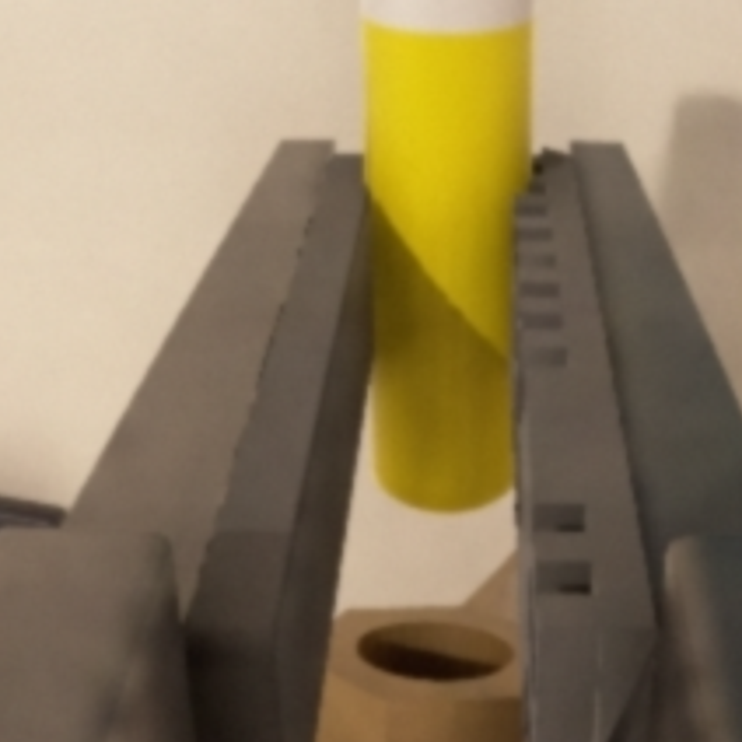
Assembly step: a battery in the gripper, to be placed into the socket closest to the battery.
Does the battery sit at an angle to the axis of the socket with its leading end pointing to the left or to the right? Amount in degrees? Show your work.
Leading end at (446, 480)
30 mm back along its center line: (448, 53)
If it were straight, that would be at (472, 36)
The difference has a component of 22.6 px to the left
At about 15.99 px/mm, that's 22.6 / 15.99 = 1.4 mm
Its back end leans asin(1.4 / 30) = 3° that way, so its leading end points to the right
Answer: 3° right
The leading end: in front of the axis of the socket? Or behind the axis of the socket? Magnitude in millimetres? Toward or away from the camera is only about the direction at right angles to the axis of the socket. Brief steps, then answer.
Leading end at (446, 480), socket at (434, 650)
Gap along the axis ≈ 11.7 mm
Pushed straight in, it lands at (438, 638)
Its miss has a component of 11.6 px away from the viewer
Scale that way ≈ 5.29 px/mm
Offset = 11.6 / 5.29 = 2.2 mm
Answer: 2.2 mm behind
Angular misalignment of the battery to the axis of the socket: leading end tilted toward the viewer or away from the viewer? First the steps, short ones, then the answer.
If it were straight, the battery would be seen about 75° from end-on
It's seen about 57° from end-on
Its back end leans 75 - 57 = 18° toward the viewer, so its leading end points away from the viewer
Answer: Away
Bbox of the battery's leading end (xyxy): [371, 441, 522, 522]
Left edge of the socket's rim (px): (355, 645)
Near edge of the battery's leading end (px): (445, 522)
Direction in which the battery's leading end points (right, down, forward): [-0.01, 0.87, 0.49]
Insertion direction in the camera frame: [-0.06, 0.98, 0.21]
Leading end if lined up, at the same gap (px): (443, 488)
